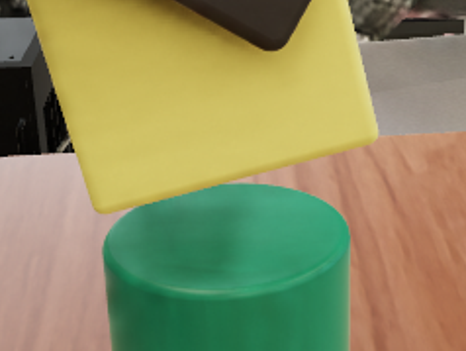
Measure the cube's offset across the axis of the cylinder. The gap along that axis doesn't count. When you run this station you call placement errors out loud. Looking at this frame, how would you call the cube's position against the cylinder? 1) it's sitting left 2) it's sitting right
2

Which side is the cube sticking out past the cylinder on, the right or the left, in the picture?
right

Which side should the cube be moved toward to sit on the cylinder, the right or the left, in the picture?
left

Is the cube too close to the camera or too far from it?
Too close

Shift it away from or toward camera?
Away

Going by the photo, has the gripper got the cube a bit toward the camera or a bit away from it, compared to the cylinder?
A bit toward the camera, 2.1 mm.

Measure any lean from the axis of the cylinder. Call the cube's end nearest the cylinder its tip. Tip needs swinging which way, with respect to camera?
Away from the camera.

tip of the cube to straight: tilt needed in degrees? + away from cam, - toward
+9°

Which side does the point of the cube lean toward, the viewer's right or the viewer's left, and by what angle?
The viewer's right, 13°

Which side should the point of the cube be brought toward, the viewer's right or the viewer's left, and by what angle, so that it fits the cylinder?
The viewer's left, 13°

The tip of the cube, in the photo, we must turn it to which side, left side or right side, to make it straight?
left
